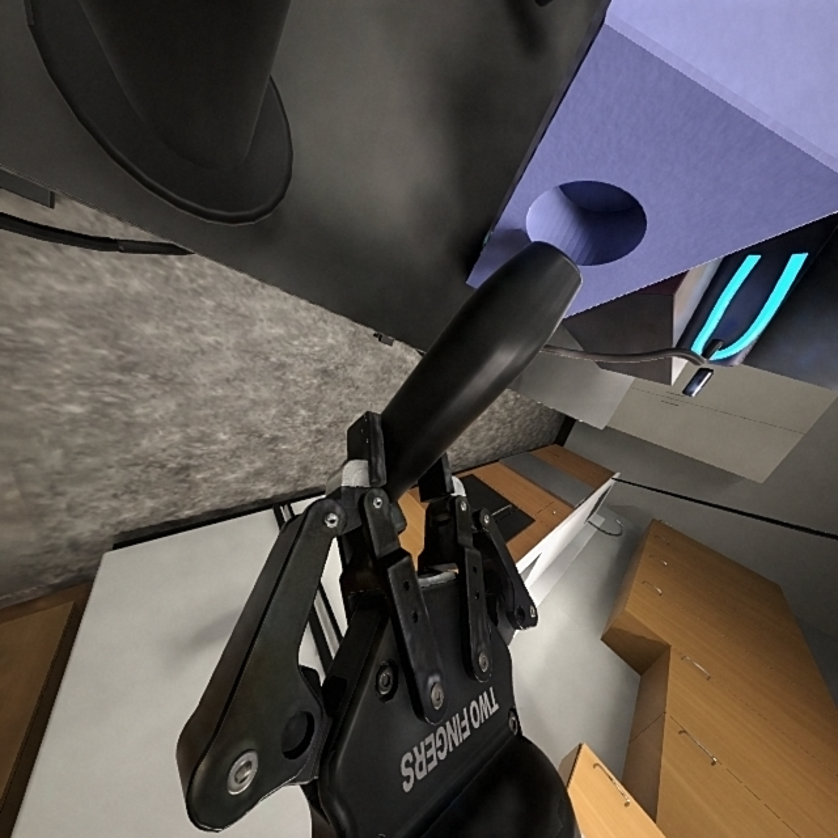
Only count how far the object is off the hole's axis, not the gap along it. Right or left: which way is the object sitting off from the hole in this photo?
left
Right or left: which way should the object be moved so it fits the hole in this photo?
right
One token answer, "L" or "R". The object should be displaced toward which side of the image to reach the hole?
R
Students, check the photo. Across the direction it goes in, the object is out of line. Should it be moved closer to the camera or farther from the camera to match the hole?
Closer
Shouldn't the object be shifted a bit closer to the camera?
Yes
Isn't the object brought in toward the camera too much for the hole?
No
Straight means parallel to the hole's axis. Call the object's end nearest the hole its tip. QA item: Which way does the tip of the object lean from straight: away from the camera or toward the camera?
The tip leans 13° toward the camera.
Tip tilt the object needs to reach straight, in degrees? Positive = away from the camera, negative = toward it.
+13°
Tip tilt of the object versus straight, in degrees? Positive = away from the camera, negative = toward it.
-13°
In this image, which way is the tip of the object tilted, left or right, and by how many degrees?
Right, 17 degrees
